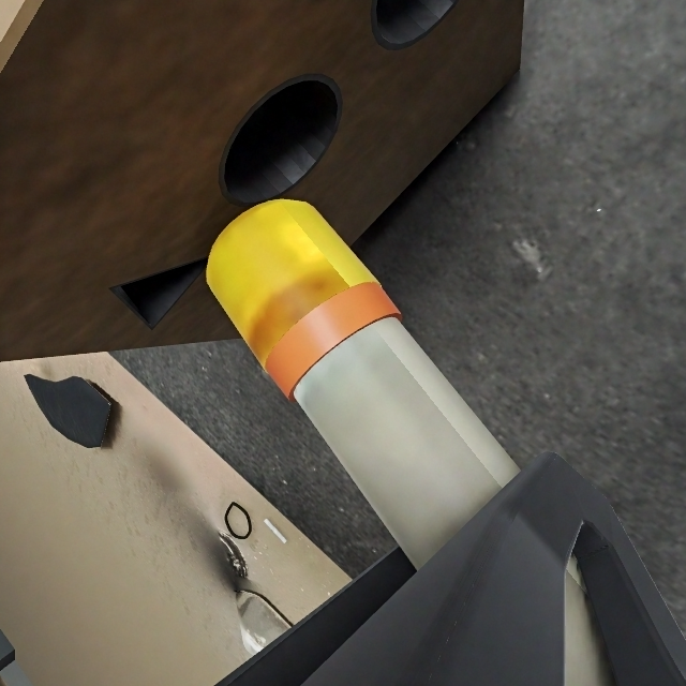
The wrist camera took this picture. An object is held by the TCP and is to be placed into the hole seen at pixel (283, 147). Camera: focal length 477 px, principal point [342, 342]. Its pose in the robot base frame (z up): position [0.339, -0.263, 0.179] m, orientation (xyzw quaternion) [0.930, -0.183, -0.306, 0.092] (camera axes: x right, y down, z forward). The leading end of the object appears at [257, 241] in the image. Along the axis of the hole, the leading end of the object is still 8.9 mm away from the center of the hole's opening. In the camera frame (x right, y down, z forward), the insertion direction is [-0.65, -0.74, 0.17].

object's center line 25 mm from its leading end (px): [323, 328]
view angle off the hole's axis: 59 deg
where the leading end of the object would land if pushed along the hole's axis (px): [232, 213]
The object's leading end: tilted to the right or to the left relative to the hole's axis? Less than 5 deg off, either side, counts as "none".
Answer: none
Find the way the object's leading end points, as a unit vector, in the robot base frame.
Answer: [-0.37, 0.92, -0.10]
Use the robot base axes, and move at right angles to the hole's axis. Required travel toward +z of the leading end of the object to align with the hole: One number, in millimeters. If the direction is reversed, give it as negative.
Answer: -4.8
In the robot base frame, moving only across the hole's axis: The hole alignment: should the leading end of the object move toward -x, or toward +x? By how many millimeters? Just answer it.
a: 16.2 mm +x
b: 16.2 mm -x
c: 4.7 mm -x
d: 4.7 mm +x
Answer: a
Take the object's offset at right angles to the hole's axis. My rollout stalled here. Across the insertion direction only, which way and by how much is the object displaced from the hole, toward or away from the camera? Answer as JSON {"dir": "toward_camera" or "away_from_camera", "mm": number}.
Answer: {"dir": "away_from_camera", "mm": 4.8}
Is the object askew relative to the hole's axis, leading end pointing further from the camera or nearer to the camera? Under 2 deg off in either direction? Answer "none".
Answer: further
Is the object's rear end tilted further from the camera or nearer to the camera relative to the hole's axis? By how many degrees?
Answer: 5 deg nearer
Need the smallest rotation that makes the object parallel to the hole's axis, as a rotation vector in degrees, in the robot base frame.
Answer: [6, 2, 0]
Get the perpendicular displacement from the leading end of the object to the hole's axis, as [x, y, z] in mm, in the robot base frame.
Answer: [16.2, 6.6, -4.8]
